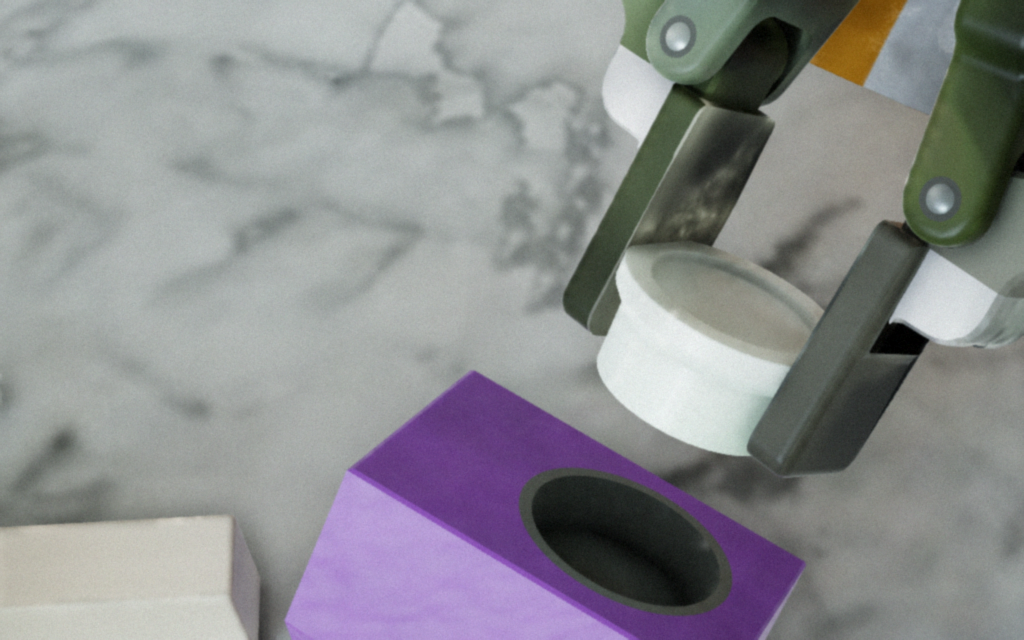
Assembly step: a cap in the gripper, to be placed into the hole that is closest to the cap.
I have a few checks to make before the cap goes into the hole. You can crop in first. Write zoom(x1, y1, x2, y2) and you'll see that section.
zoom(400, 180, 860, 640)
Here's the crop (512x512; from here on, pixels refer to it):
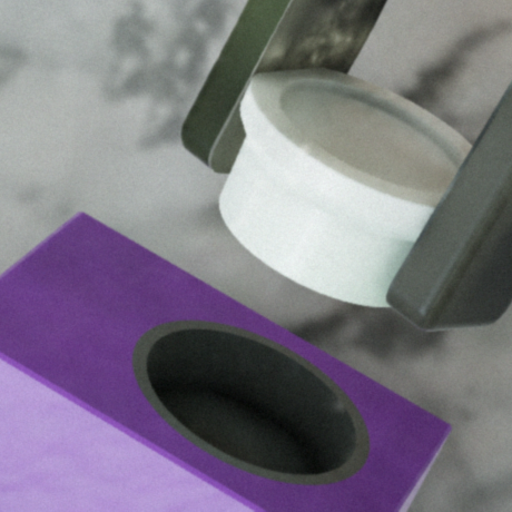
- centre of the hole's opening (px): (251, 399)
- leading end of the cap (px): (320, 242)
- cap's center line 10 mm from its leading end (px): (352, 178)
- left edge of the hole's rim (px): (150, 348)
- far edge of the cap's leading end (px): (340, 203)
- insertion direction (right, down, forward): [-0.36, 0.82, 0.44]
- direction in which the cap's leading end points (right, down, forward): [-0.37, 0.84, 0.41]
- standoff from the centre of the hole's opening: 22.4 mm
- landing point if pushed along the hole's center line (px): (253, 377)
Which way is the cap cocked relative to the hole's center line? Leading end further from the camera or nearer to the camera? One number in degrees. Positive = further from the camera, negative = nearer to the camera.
-2.1
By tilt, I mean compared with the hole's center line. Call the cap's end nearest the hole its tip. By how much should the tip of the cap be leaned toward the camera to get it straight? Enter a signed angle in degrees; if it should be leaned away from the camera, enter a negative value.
-2.1°
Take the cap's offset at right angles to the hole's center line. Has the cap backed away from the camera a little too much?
Yes
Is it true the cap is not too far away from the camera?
No
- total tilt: 2.2°
